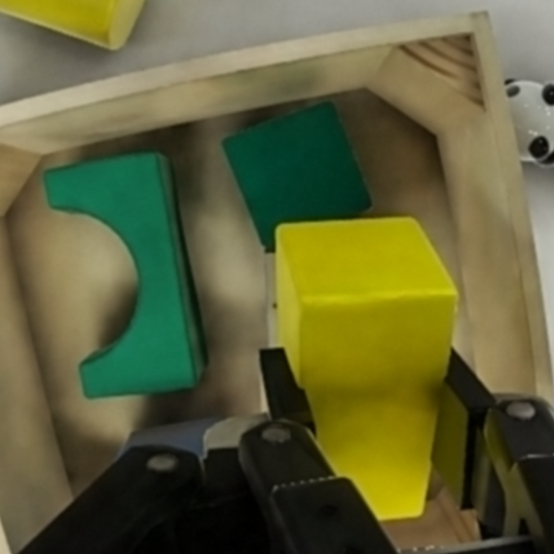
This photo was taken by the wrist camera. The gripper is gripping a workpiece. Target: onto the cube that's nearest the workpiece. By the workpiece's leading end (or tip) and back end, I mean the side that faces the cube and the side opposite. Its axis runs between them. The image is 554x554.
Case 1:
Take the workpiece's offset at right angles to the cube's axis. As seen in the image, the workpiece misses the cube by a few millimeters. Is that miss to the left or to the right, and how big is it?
To the right, 1.8 mm
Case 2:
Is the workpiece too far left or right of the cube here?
right
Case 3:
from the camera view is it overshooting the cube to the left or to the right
to the right
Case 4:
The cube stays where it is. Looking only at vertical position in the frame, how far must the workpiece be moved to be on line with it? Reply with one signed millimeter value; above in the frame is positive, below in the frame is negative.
+3.5 mm
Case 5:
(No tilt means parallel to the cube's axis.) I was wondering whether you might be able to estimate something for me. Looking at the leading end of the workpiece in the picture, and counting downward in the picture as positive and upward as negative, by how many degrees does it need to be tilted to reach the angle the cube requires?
+27°
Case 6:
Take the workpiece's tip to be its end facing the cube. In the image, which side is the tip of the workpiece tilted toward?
Left
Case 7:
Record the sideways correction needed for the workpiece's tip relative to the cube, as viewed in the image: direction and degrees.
Right, 6°
